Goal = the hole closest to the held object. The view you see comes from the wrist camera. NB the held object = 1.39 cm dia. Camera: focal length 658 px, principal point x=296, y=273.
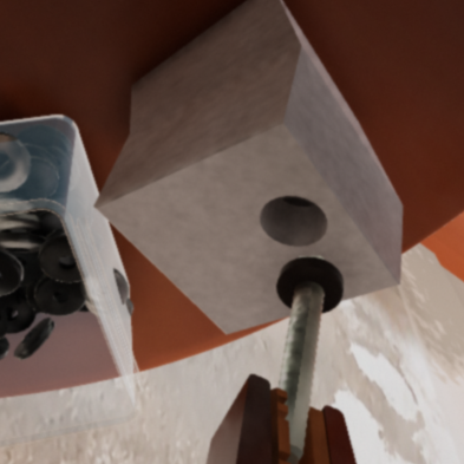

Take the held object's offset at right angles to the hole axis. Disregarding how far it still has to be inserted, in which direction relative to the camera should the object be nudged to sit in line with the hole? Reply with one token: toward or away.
toward

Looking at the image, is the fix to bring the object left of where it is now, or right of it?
The fix is to bring it left.

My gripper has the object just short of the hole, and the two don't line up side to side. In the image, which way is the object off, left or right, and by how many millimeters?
Right, 5.9 mm

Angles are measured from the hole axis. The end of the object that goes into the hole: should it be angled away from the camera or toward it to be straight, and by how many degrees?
Toward the camera, 6°

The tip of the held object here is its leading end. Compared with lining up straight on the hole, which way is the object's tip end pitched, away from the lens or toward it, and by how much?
Away from the lens, 6°
